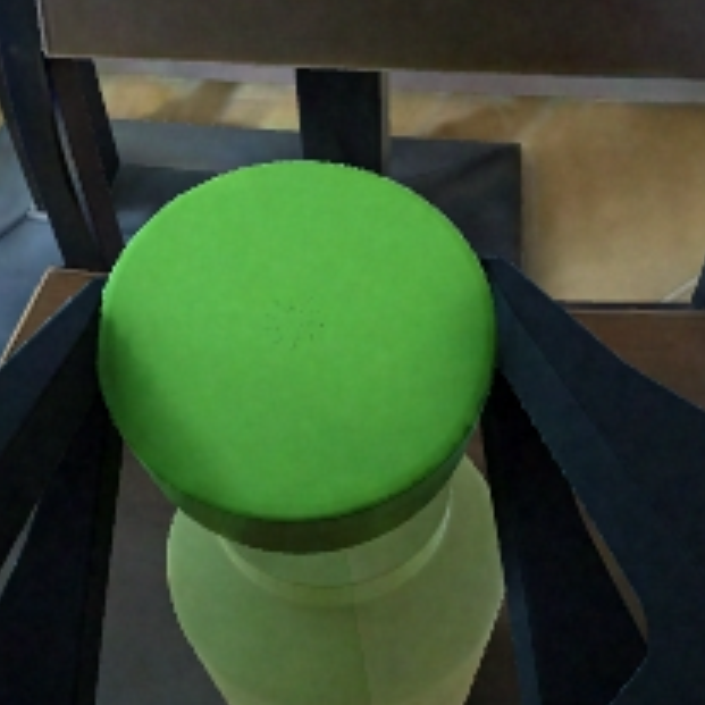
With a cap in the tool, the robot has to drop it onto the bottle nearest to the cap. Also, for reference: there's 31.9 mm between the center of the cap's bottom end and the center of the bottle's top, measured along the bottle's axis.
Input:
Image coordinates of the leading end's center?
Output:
(301, 387)
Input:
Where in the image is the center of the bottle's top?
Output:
(328, 474)
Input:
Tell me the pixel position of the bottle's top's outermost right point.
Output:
(451, 458)
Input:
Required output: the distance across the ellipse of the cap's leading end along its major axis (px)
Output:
346 px
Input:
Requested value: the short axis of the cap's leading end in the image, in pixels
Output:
314 px
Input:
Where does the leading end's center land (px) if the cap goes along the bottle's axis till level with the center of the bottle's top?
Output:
(314, 486)
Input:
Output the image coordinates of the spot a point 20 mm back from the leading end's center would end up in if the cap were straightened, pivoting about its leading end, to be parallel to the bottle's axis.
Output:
(290, 299)
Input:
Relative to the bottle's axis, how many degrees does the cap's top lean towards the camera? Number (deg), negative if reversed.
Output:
12
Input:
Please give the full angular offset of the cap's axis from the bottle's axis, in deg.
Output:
12 degrees
